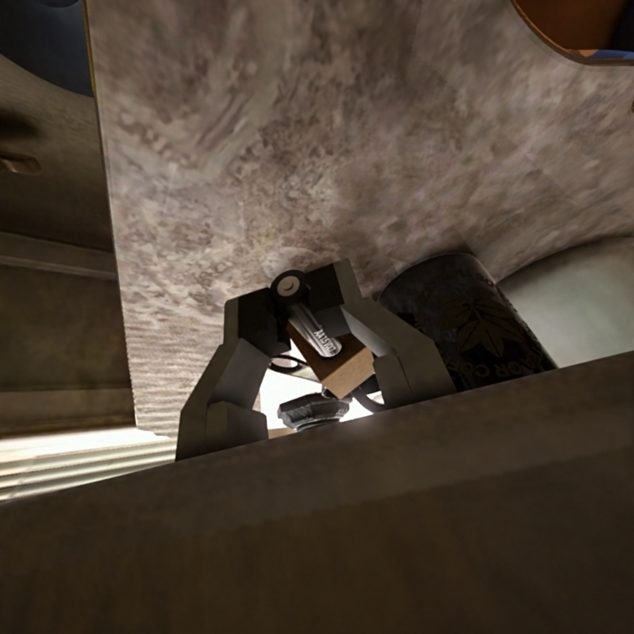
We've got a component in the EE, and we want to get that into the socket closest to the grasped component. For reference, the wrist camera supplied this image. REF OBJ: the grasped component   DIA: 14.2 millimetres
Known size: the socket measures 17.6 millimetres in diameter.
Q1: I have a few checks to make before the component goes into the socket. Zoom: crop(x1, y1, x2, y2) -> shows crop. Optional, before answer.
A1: crop(260, 280, 370, 390)
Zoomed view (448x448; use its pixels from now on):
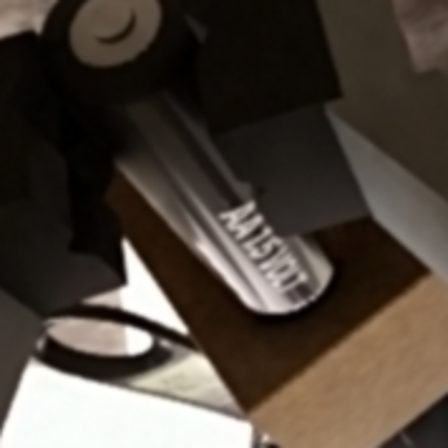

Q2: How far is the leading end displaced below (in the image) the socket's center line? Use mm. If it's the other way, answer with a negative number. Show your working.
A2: Leading end at (280, 257), socket at (275, 255)
Gap along the axis ≈ 2.3 mm
Pushed straight in, it lands at (284, 264)
Its miss has a component of 10.7 px toward the bottom of the picture
Scale that way ≈ 7.64 px/mm
Offset = 10.7 / 7.64 = 1.4 mm
Answer: 1.4

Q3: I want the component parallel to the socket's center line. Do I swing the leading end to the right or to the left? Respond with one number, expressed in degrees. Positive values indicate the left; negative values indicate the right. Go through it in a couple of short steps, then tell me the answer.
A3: Leading end at (280, 257)
50 mm back along its center line: (111, 21)
If it were straight, that would be at (118, 18)
The difference has a component of 6.3 px to the left
At about 12.17 px/mm, that's 6.3 / 12.17 = 0.5 mm
Its rear end leans asin(0.5 / 50) = 1° that way, so its leading end points to the right
Answer: 1

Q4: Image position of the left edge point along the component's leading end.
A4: (223, 264)

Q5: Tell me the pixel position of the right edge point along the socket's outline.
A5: (346, 246)

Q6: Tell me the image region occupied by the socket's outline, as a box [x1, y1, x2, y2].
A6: [207, 190, 346, 324]

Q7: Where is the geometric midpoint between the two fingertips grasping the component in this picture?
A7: (134, 29)

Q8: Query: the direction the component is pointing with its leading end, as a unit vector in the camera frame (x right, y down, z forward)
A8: [0.30, 0.46, 0.84]
